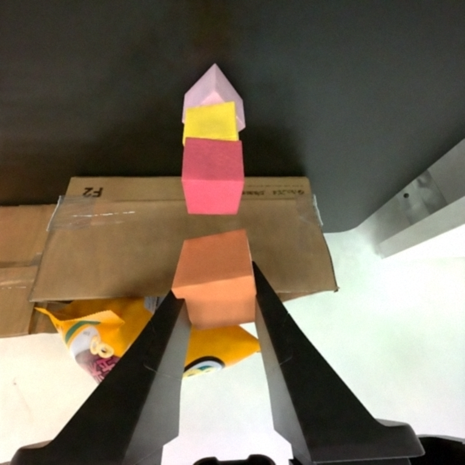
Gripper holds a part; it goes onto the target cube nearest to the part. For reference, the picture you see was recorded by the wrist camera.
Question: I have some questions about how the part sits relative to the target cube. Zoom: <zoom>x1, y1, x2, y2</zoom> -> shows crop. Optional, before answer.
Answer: <zoom>130, 170, 320, 360</zoom>
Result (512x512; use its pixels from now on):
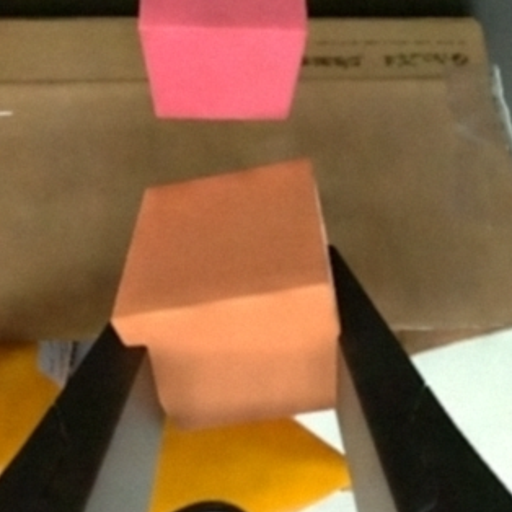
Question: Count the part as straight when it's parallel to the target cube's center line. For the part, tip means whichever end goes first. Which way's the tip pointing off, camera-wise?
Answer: Away from the camera.
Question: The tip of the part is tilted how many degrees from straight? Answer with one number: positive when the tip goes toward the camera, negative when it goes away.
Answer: -30°
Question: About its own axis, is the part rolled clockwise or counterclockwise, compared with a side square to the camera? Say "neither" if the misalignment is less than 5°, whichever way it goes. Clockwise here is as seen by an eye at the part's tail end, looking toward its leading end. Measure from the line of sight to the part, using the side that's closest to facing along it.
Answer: Counterclockwise
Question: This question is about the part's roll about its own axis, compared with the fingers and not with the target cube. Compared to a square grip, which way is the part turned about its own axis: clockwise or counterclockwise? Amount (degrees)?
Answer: Counterclockwise, 10°
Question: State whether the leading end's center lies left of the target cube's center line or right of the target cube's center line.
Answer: Right
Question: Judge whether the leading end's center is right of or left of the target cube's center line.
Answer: Right
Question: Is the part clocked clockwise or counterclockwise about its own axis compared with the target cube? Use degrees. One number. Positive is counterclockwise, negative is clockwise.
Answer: 16
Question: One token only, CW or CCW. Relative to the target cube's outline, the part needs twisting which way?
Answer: CW
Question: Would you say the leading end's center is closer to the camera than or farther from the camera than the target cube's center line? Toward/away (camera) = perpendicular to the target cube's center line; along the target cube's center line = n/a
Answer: Farther
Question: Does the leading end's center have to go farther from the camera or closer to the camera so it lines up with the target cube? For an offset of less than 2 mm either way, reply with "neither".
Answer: Closer
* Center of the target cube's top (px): [223, 81]
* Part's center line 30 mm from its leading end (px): [244, 344]
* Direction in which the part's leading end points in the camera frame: [-0.04, -0.58, 0.81]
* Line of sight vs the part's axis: 42°
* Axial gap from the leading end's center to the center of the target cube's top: 34 mm
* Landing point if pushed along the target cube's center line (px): [244, 102]
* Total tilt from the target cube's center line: 30°
